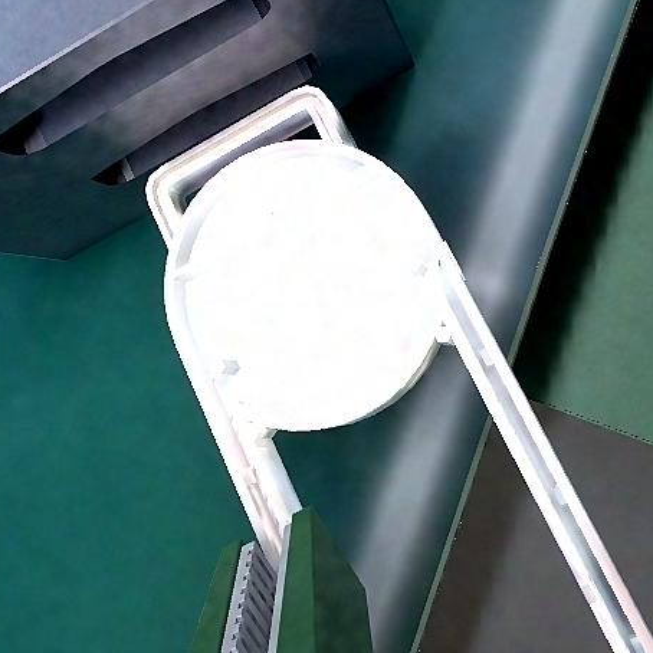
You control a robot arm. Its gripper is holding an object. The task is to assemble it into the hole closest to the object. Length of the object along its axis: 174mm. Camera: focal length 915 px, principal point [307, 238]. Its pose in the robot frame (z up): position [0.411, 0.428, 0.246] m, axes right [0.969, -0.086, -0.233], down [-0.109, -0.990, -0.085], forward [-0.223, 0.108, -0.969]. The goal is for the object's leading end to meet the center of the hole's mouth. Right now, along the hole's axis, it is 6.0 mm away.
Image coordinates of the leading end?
[233, 135]
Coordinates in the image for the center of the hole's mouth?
[205, 122]
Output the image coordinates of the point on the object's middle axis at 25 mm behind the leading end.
[277, 226]
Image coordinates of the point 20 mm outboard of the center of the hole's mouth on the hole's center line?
[241, 196]
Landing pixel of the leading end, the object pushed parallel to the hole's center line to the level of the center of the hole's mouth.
[223, 113]
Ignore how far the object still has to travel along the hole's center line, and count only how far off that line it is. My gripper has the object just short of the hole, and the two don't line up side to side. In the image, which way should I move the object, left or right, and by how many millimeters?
Left, 5 mm
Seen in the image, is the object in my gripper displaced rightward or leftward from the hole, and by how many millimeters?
Rightward, 5 mm
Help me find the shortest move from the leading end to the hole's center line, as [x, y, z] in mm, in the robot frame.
[-4.3, -1.7, 0.5]
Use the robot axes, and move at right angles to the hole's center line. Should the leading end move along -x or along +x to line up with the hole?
-x
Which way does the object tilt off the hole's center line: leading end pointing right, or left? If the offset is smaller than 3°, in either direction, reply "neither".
neither
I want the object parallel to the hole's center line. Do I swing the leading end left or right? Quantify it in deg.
1° left
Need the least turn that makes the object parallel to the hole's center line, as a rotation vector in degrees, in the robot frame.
[5, 2, -1]
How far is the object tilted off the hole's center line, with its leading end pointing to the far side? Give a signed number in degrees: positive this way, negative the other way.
5
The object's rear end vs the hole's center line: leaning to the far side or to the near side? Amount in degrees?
5° to the near side
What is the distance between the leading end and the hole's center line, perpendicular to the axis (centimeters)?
0.5
